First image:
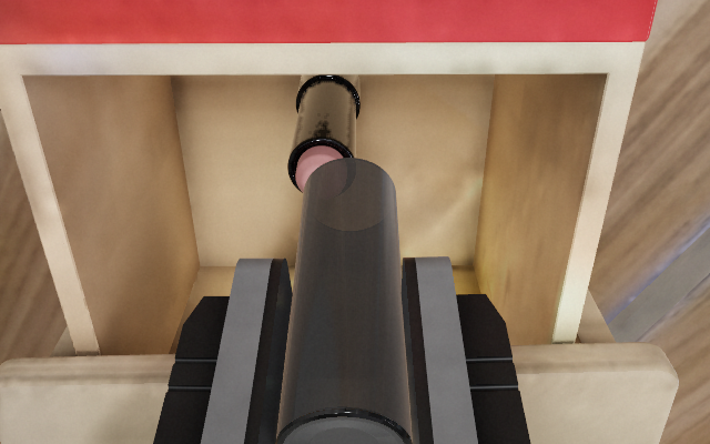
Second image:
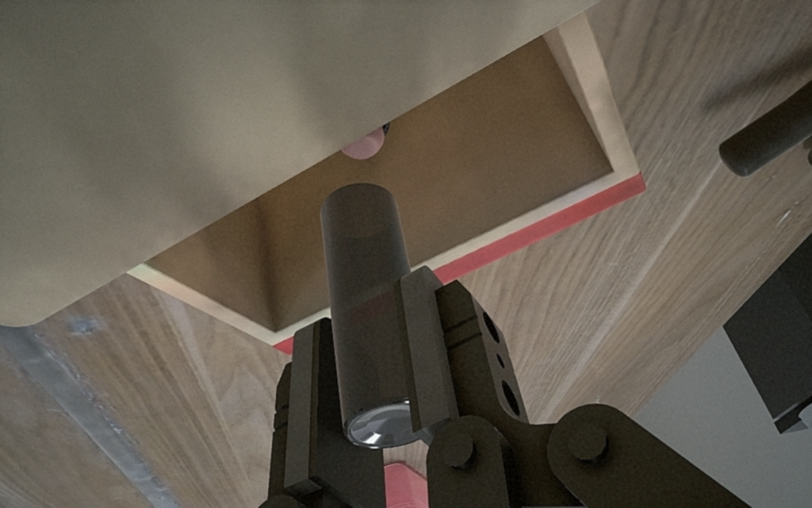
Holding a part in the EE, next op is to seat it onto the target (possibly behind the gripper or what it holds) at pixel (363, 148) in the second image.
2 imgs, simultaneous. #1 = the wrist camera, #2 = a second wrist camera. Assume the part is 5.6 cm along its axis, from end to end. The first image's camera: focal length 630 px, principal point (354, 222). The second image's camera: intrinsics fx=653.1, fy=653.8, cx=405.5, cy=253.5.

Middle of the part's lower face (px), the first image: (349, 196)
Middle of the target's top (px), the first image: (320, 183)
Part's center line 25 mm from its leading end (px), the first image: (347, 284)
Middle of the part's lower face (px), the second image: (359, 212)
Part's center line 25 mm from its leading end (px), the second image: (372, 293)
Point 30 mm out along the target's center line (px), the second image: (386, 247)
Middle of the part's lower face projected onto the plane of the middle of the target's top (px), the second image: (350, 170)
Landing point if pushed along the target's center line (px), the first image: (349, 165)

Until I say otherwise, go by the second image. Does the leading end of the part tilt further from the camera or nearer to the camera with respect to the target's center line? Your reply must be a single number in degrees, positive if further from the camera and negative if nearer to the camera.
7

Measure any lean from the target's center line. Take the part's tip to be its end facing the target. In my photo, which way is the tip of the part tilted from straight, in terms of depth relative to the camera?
Away from the camera

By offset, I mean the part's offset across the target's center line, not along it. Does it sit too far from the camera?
Yes.

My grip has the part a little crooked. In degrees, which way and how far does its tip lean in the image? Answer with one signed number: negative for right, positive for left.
-2°

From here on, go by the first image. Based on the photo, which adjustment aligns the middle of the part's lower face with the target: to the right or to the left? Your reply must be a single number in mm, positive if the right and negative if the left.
-6

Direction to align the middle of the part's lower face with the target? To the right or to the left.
Left
